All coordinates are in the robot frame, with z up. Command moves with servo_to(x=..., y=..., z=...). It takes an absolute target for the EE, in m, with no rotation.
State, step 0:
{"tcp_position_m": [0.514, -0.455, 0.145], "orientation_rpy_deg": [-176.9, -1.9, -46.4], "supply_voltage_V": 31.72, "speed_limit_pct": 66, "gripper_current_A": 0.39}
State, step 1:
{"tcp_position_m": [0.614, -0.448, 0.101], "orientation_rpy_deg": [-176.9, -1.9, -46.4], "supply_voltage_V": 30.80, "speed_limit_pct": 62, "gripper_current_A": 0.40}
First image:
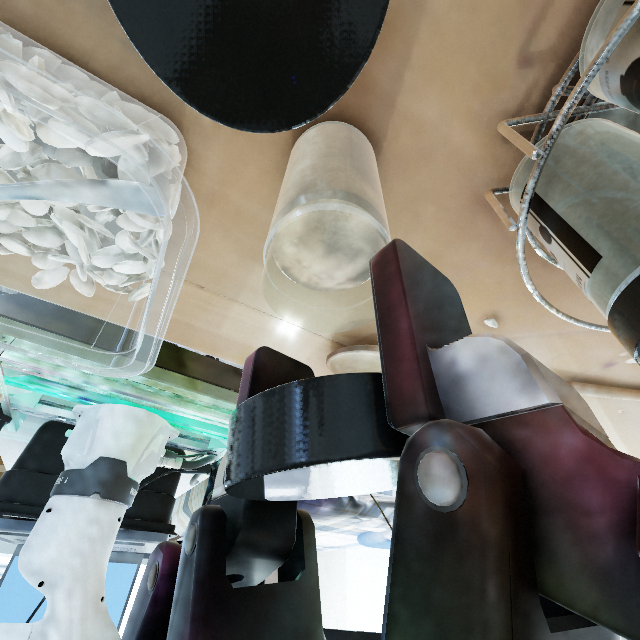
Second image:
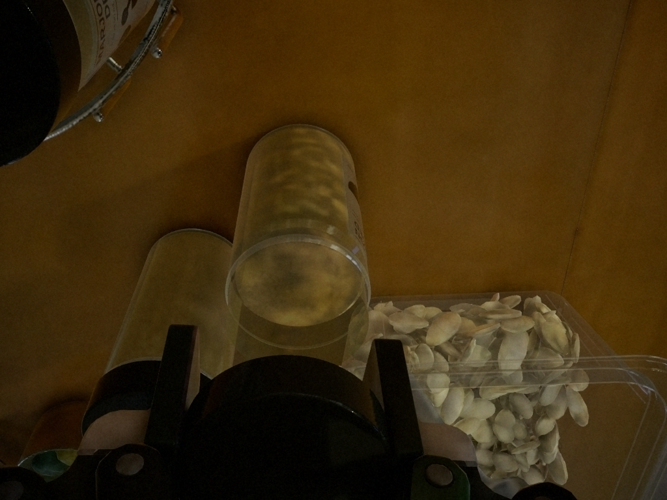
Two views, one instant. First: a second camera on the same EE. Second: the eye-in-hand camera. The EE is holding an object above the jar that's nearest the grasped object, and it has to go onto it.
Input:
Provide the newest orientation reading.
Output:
[-176.9, -1.9, -46.4]
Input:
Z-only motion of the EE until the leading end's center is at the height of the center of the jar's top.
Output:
servo_to(x=0.614, y=-0.448, z=0.062)
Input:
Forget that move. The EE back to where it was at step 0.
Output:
servo_to(x=0.514, y=-0.455, z=0.145)
